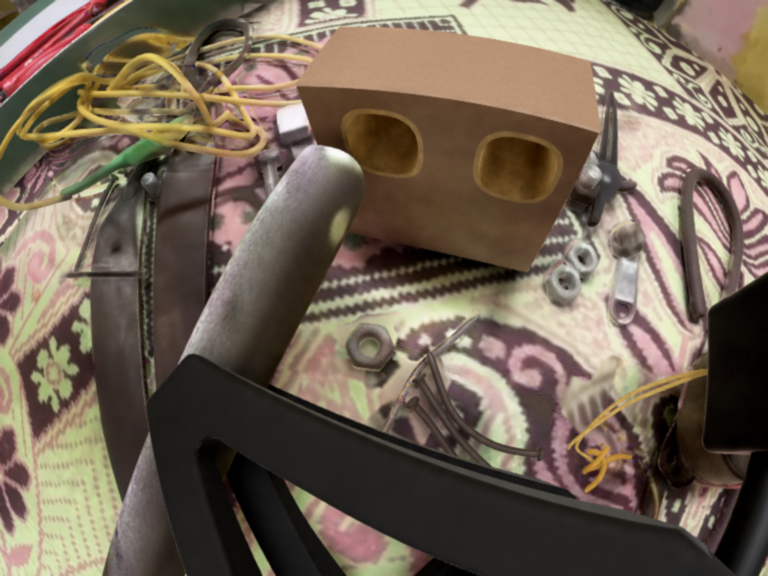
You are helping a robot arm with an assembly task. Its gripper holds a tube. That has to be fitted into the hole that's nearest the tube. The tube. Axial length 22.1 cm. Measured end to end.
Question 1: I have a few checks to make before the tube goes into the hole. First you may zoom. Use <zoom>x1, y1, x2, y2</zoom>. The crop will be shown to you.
<zoom>190, 60, 540, 410</zoom>
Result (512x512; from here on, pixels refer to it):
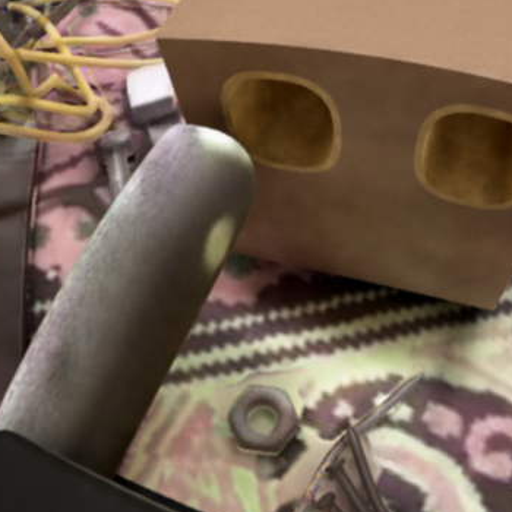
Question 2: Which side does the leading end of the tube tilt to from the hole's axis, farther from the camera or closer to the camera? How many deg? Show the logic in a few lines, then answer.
Leading end at (215, 161)
30 mm back along its center line: (120, 325)
If it were straight, that would be at (141, 331)
The difference has a component of 3.3 px farther from the camera
At about 1.93 px/mm, that's 3.3 / 1.93 = 1.7 mm
Its back end leans asin(1.7 / 30) = 3° that way, so its leading end points closer to the camera
=> closer, 3°
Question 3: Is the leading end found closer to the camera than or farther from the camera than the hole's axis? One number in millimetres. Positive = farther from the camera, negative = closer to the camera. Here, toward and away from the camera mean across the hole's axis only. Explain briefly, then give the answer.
Leading end at (215, 161), hole at (281, 125)
Gap along the axis ≈ 9.3 mm
Pushed straight in, it lands at (235, 120)
Its miss has a component of 12.9 px farther from the camera
Scale that way ≈ 3.83 px/mm
Offset = 12.9 / 3.83 = 3.4 mm
=> +3.4
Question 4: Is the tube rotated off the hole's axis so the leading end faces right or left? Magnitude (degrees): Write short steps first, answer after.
Leading end at (215, 161)
30 mm back along its center line: (120, 325)
If it were straight, that would be at (141, 331)
The difference has a component of 22.6 px left
At about 7.19 px/mm, that's 22.6 / 7.19 = 3.1 mm
Its back end leans asin(3.1 / 30) = 6° that way, so its leading end points right
=> right, 6°
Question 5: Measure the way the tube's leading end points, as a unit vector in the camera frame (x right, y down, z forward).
[0.40, -0.87, 0.31]
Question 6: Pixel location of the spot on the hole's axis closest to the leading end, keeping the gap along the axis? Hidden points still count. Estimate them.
(263, 168)
